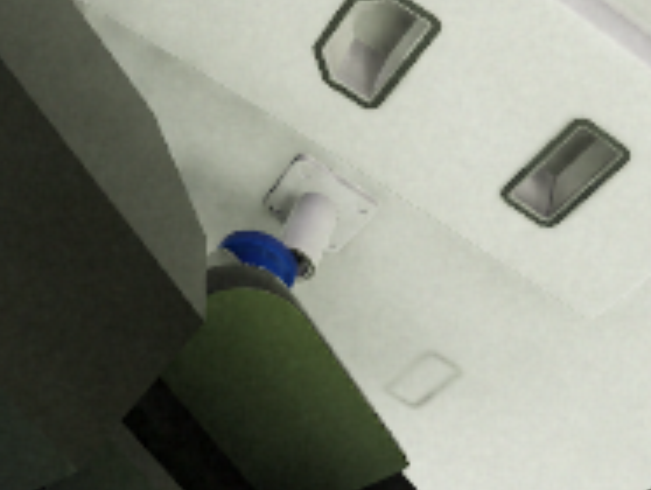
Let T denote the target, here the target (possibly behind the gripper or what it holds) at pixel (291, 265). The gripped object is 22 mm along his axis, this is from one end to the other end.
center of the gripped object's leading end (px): [258, 260]
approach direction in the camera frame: [0.36, -0.71, 0.60]
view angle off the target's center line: 50 degrees
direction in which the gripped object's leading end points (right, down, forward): [0.32, -0.68, 0.66]
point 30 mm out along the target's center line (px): [231, 396]
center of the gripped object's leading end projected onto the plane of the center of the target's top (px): [269, 237]
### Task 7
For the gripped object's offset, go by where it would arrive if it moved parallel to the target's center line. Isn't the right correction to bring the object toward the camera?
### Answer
No
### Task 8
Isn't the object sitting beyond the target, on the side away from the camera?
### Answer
No
